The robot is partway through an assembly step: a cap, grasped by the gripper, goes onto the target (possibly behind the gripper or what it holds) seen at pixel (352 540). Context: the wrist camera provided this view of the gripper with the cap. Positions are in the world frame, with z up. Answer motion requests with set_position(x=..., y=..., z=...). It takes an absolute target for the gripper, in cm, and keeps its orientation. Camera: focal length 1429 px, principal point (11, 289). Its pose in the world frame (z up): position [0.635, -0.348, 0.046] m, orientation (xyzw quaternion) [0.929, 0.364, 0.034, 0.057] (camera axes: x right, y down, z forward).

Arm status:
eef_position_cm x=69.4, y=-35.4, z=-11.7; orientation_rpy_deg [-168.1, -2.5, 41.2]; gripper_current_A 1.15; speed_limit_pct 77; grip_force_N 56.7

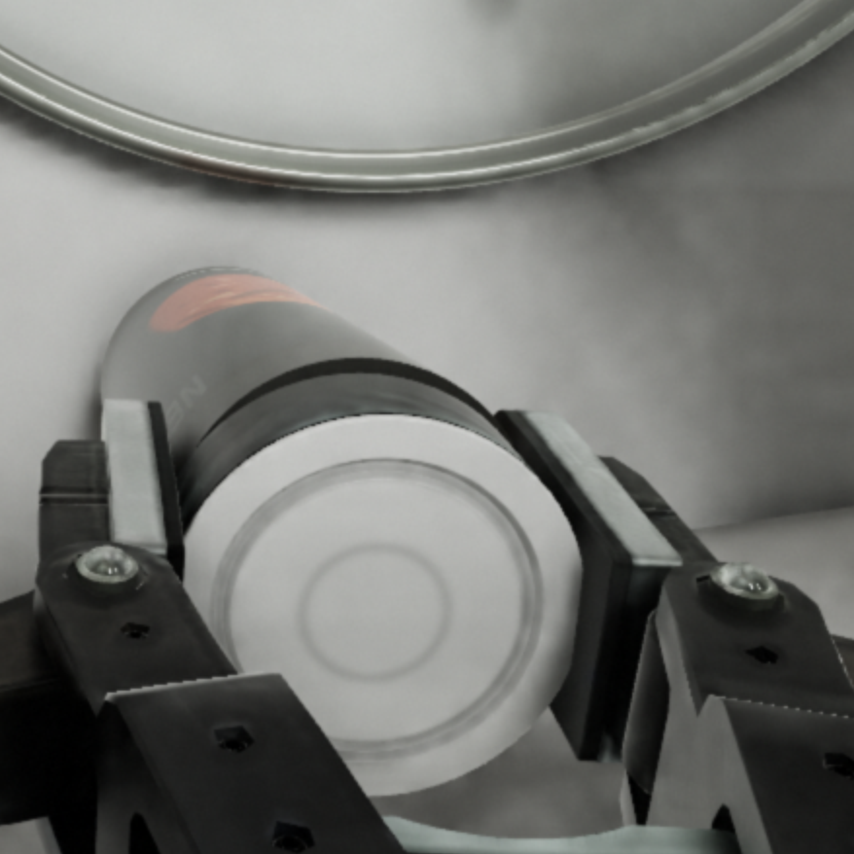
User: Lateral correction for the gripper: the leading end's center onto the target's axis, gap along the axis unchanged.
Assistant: set_position(x=69.5, y=-35.3, z=-11.7)

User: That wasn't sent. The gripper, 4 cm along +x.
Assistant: set_position(x=73.4, y=-35.4, z=-11.7)
